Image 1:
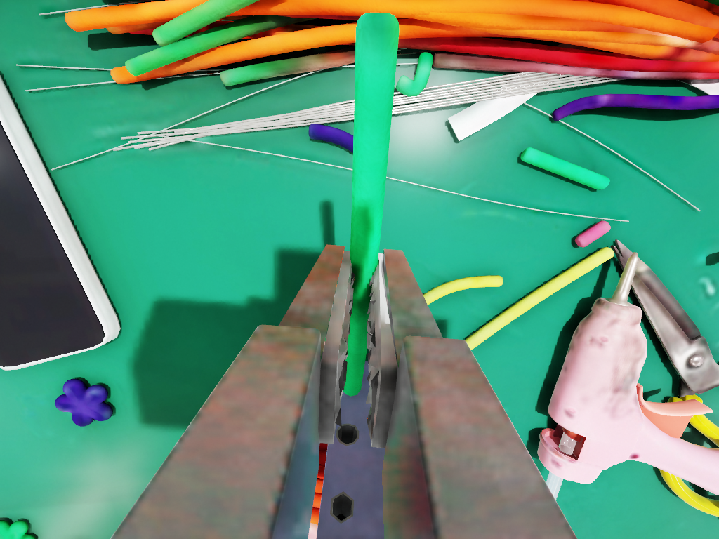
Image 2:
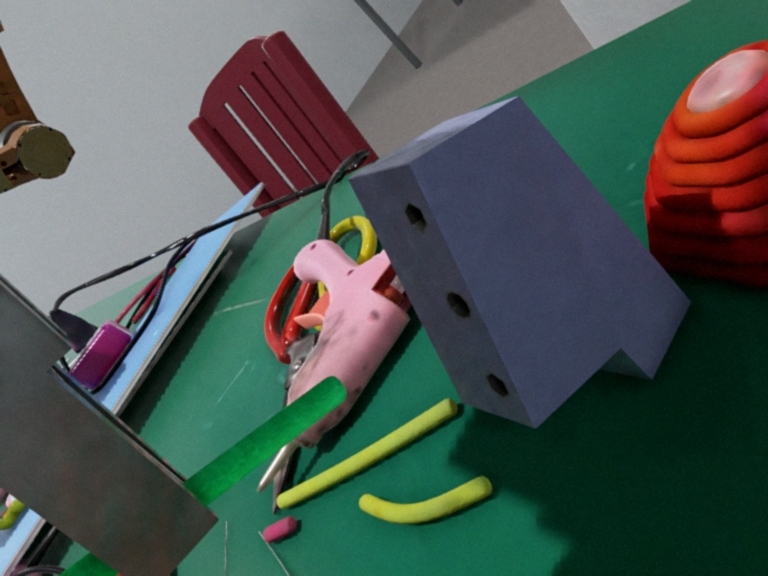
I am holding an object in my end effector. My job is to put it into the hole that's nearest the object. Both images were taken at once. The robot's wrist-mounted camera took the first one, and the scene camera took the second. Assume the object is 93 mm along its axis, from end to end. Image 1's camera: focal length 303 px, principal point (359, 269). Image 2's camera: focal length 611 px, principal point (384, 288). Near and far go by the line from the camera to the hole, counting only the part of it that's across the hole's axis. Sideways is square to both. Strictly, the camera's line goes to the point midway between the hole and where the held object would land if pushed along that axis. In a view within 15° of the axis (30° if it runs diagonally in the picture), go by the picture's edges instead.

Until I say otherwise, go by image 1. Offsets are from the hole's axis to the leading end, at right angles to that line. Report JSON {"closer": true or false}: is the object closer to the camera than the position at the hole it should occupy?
{"closer": true}
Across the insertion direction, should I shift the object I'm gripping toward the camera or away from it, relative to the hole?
I should shift it away from the camera.
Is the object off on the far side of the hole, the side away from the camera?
No
